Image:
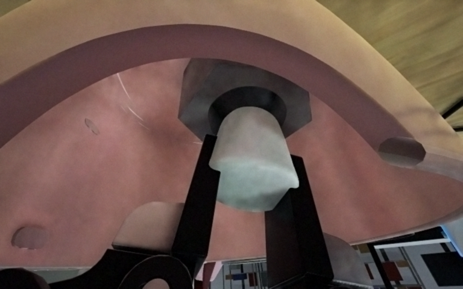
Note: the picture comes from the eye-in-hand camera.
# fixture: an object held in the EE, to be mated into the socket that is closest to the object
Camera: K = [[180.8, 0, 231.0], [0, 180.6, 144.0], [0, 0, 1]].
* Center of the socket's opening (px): (248, 120)
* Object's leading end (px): (250, 134)
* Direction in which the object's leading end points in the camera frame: [0.08, -0.65, 0.76]
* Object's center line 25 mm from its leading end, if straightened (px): (259, 190)
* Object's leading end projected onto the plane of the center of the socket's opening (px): (248, 124)

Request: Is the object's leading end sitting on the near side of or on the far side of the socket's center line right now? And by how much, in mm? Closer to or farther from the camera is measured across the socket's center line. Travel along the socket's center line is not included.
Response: Far side, 2.9 mm

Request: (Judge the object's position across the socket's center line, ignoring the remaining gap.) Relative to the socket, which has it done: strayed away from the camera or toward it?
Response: away

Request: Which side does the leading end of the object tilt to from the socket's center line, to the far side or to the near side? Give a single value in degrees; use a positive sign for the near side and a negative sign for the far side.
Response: -16

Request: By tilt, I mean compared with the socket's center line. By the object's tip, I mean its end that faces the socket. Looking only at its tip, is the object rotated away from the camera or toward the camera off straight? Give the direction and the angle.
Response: Away from the camera, 16°

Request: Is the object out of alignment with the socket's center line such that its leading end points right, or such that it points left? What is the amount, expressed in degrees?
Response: Right, 6 degrees

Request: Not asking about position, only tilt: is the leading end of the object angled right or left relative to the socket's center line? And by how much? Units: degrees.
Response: Right, 6 degrees
